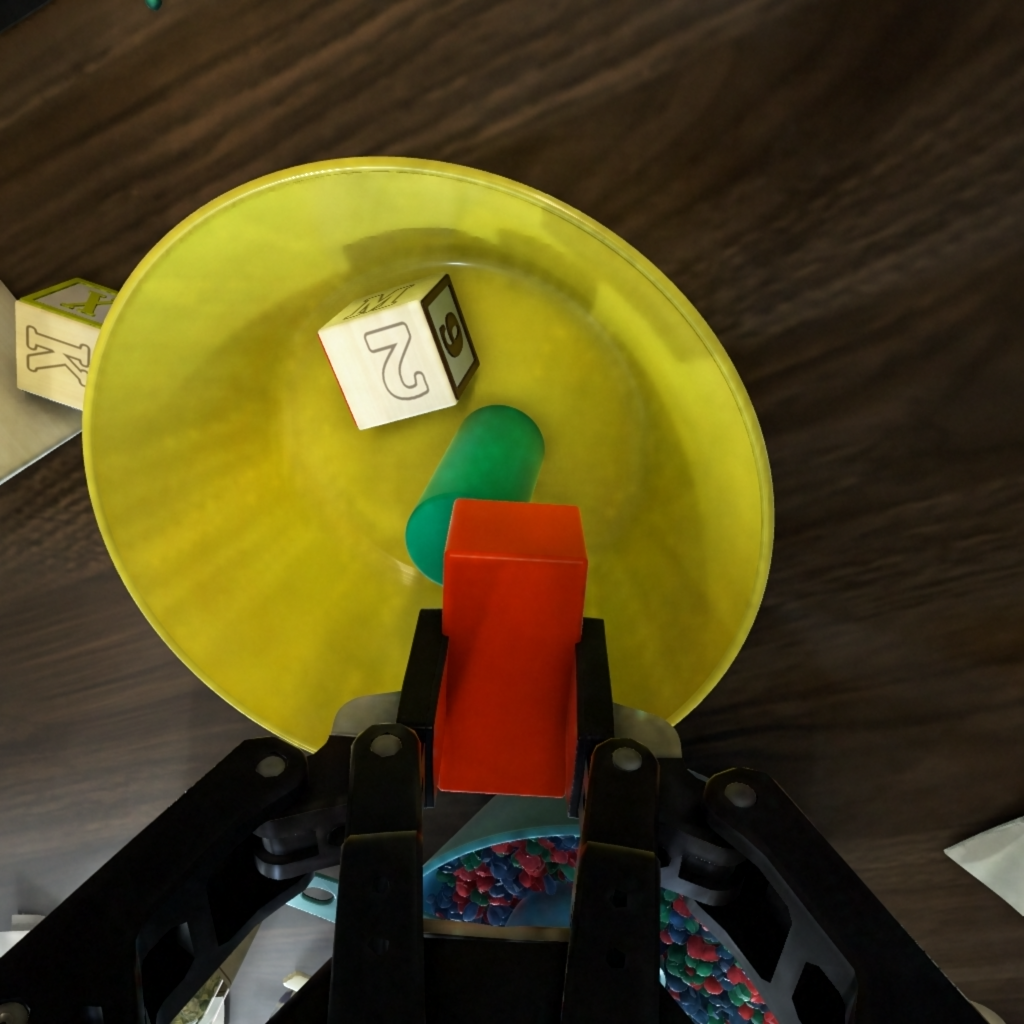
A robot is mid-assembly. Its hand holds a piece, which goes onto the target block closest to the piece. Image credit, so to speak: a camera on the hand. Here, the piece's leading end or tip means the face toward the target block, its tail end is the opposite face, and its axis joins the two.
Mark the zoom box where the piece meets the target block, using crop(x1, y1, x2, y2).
crop(350, 410, 740, 800)
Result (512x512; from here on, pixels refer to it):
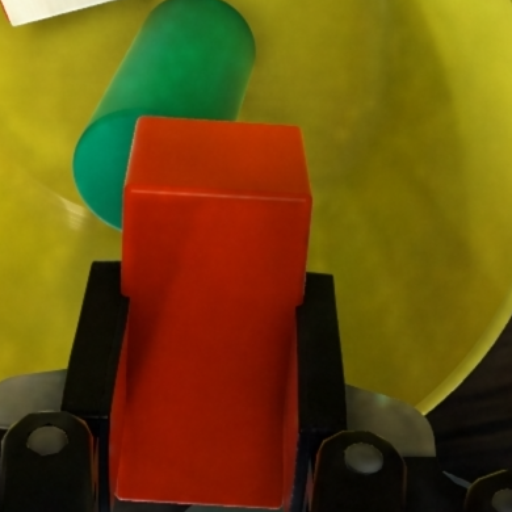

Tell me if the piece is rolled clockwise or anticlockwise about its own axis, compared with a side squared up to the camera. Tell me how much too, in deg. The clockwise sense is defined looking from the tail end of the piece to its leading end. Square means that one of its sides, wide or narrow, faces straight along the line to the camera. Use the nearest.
Clockwise, 0.9°

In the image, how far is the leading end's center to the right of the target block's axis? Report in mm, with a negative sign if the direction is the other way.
18.0

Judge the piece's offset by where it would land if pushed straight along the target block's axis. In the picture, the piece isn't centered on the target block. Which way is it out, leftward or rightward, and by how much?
Rightward, 18.0 mm

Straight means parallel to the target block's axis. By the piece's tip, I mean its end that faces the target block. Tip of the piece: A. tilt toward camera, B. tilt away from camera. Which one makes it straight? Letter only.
A

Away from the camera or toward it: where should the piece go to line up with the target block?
Toward it

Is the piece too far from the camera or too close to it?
Too far from the camera, by 5.1 mm.

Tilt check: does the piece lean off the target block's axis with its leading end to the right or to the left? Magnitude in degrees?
Left, 6.4°

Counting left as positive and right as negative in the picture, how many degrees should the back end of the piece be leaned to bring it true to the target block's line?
6.4°

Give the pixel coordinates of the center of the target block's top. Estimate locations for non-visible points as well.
(142, 177)

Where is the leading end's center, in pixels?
(210, 268)

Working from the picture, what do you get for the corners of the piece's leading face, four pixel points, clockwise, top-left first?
(137, 113), (302, 123), (276, 407), (128, 398)

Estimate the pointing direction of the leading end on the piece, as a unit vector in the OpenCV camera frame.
[0.02, -0.38, 0.92]

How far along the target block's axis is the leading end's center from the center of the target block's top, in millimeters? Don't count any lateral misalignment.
13.0 mm

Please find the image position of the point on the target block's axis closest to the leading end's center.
(126, 212)

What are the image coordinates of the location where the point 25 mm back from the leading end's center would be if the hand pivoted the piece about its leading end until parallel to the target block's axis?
(184, 354)
